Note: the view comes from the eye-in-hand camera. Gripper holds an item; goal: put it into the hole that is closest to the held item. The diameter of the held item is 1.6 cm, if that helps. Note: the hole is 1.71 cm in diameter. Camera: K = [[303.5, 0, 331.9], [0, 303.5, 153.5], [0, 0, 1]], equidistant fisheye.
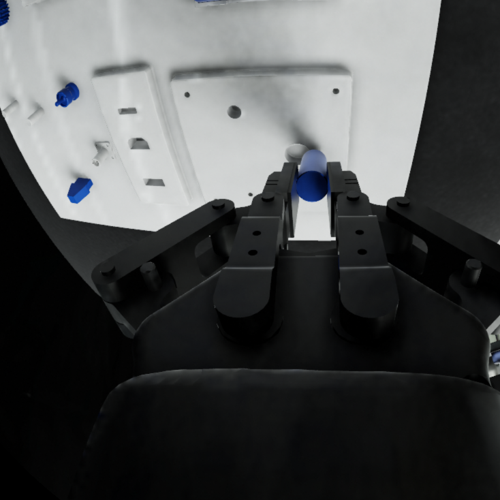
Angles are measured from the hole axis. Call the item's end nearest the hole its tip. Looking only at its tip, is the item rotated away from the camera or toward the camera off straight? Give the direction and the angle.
Away from the camera, 24°

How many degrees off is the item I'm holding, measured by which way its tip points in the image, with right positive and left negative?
2°

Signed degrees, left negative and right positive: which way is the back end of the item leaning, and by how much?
-2°

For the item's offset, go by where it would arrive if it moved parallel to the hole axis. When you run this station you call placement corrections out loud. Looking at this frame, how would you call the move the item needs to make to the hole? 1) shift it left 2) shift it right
1

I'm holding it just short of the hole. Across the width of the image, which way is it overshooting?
To the right.

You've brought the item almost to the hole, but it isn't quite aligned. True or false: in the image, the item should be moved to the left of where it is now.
True
